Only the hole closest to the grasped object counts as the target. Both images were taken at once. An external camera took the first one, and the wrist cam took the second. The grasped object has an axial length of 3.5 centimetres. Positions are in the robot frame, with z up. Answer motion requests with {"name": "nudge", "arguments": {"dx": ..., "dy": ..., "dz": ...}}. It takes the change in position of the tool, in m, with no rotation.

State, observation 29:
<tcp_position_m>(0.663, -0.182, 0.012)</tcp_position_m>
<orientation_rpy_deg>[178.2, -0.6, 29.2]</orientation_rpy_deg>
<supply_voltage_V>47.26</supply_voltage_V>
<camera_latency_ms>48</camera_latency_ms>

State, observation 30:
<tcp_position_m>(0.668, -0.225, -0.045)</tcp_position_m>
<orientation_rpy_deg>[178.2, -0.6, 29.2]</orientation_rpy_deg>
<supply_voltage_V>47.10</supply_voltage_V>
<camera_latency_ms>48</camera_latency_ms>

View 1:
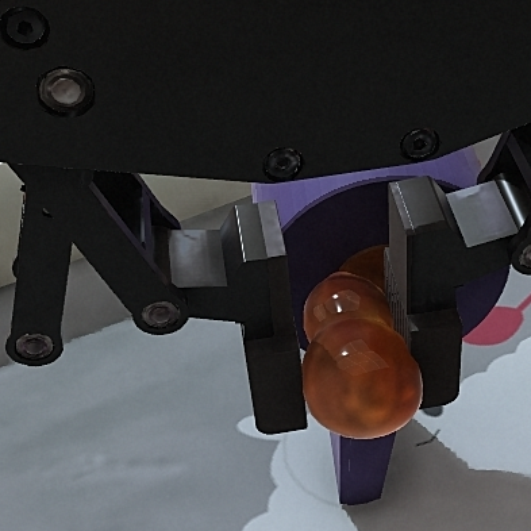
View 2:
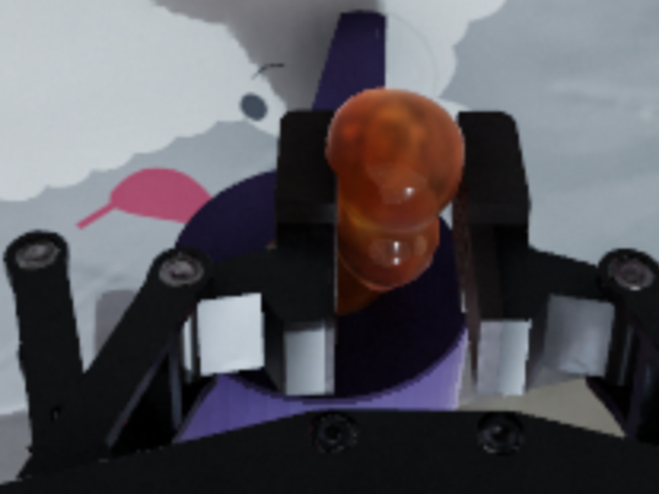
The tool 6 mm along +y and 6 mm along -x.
{"name": "nudge", "arguments": {"dx": -0.006, "dy": 0.006, "dz": 0.000}}
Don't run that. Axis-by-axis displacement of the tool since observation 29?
(0.005, -0.043, -0.057)
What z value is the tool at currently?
-0.045
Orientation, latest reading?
[178.2, -0.6, 29.2]
